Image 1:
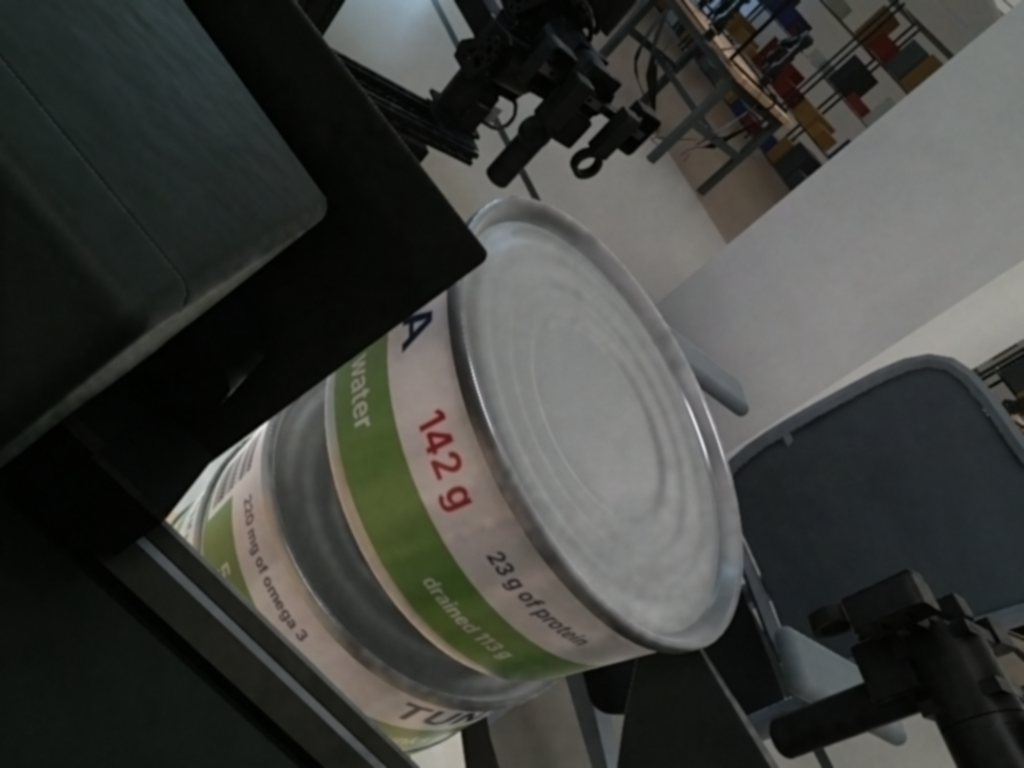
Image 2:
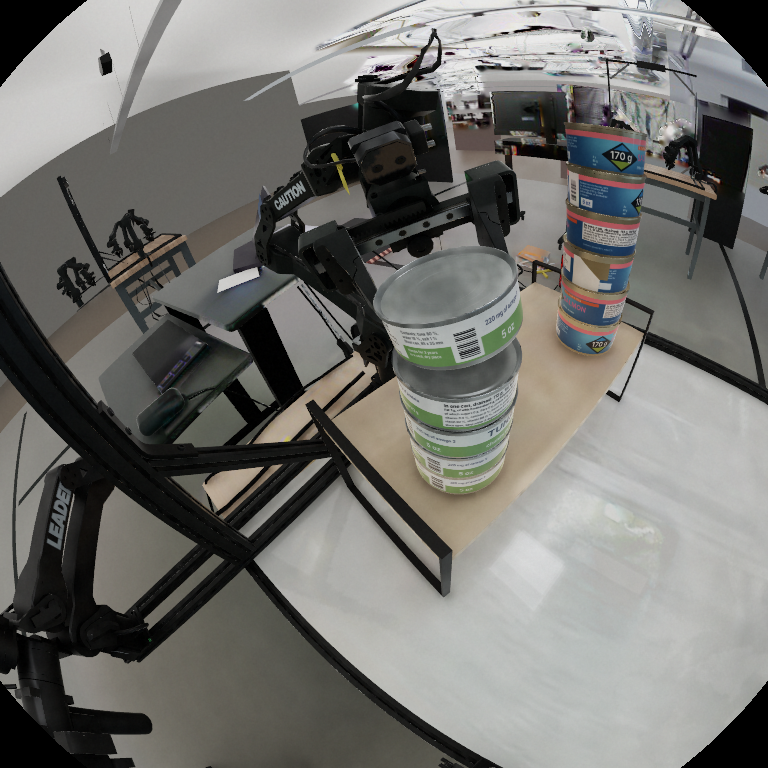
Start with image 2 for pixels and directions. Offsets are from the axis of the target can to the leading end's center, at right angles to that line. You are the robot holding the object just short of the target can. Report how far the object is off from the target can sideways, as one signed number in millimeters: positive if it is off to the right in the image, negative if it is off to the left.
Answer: +1.9 mm

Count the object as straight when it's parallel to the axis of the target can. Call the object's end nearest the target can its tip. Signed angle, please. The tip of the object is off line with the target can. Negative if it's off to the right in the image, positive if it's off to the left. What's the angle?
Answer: -11°

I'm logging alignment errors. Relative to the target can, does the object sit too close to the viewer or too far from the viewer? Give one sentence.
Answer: It sits too far from the viewer.

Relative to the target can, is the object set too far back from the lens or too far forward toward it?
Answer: Too far back from the lens, 4.0 mm.

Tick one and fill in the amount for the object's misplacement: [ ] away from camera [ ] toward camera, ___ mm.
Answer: Away from camera, 4.0 mm
